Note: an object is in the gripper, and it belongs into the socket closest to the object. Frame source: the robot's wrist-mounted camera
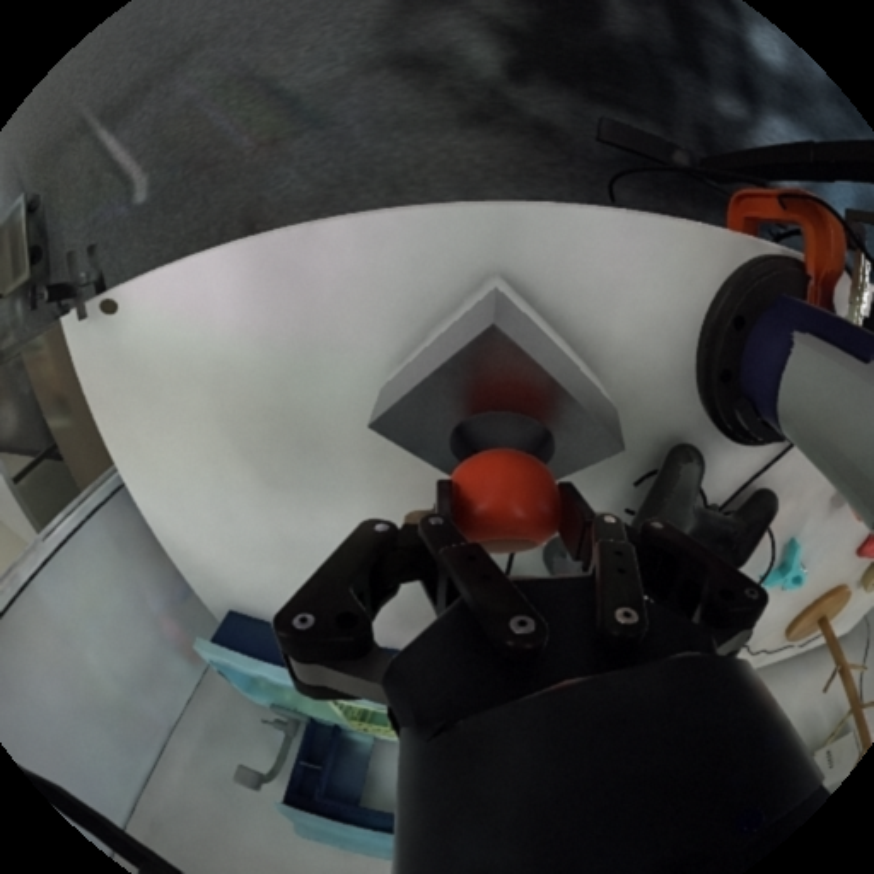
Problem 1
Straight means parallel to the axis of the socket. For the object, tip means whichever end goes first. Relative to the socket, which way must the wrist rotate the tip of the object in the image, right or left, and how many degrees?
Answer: Right, 6 degrees
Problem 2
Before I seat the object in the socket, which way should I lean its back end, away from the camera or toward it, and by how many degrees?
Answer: Toward the camera, by 9 degrees.
